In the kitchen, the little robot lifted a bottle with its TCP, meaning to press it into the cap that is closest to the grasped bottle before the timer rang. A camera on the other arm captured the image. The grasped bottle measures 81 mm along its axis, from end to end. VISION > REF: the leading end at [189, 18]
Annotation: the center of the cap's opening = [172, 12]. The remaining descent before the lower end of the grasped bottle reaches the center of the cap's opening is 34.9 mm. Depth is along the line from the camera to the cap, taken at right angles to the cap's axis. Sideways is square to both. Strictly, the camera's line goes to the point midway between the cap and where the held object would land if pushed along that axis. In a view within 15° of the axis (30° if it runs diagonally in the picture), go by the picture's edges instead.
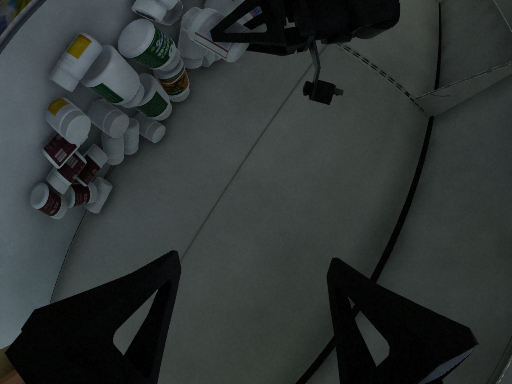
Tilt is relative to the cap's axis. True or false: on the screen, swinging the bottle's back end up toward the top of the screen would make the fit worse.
False
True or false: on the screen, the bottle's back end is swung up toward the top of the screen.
False
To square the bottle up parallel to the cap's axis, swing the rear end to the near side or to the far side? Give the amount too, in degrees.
6° to the near side
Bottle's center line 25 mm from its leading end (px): [205, 26]
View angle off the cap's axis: 50°
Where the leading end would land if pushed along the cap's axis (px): [170, 12]
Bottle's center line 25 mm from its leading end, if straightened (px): [205, 23]
